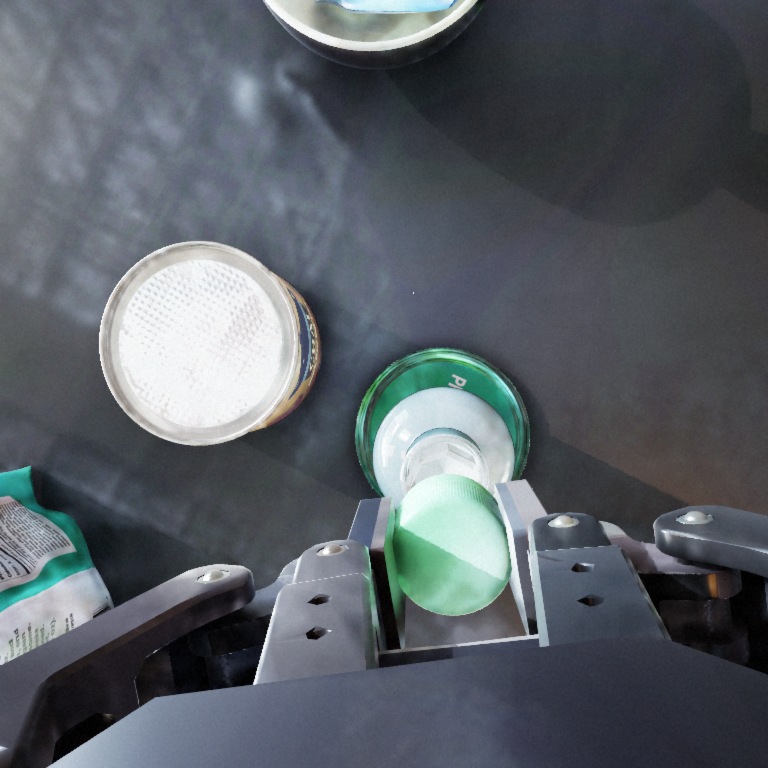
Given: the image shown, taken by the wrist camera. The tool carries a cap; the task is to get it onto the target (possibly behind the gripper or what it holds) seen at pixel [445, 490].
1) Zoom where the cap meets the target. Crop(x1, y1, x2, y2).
crop(350, 380, 560, 590)
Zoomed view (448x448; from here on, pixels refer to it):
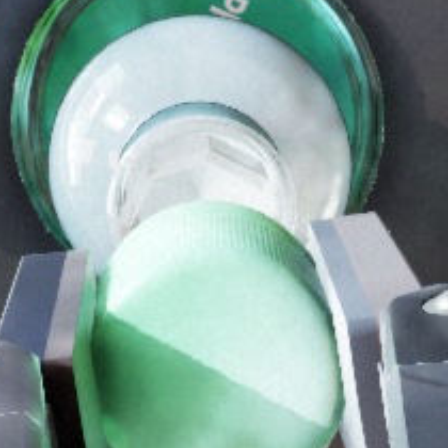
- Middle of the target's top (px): (203, 236)
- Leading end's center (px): (210, 310)
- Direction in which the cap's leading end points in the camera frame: [0.07, -0.08, 0.99]
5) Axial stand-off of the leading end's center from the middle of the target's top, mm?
Can't tell exactly when looking along the axis: probably 0 to 18 mm. A side view would help.
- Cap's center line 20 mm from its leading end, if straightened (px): (214, 357)
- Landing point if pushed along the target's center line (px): (209, 286)
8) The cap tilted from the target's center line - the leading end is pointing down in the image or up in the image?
Up
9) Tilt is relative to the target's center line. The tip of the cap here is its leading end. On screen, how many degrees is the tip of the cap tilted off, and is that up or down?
4°, up
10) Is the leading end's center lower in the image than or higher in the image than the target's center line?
Lower
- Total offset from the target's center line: 6.1 mm
